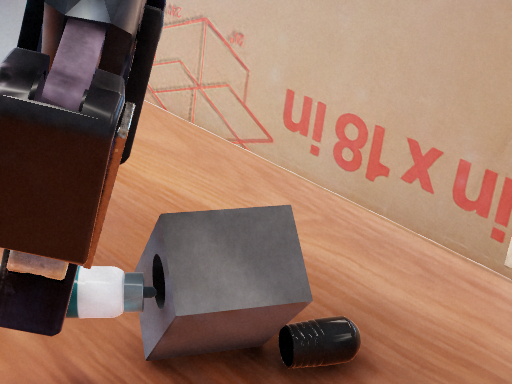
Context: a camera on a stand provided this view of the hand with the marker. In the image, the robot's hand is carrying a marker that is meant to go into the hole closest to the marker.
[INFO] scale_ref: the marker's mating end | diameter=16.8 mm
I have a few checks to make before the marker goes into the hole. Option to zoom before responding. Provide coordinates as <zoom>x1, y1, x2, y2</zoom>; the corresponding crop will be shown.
<zoom>70, 210, 230, 370</zoom>
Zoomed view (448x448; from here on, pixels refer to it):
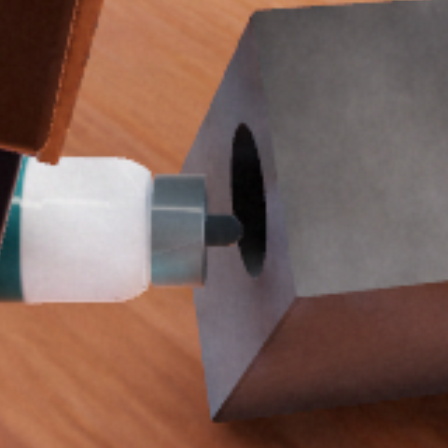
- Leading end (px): (242, 230)
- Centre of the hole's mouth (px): (248, 200)
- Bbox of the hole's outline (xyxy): [230, 123, 266, 278]
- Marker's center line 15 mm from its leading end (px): (111, 230)
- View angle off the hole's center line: 78°
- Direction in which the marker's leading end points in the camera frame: [1.00, 0.01, 0.08]
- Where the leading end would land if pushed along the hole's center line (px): (253, 229)

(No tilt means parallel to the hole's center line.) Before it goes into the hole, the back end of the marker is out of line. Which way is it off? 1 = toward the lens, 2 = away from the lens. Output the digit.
2

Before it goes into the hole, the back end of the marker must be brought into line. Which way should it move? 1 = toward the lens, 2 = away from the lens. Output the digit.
1

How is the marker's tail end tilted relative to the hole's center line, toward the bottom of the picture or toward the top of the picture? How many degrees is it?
Up, 6°

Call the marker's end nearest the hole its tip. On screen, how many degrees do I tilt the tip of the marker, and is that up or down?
6°, up

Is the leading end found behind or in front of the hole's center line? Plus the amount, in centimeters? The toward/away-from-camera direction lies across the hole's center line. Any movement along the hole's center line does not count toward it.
In front, 0.2 cm

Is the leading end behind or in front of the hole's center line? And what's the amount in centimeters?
In front, 0.2 cm
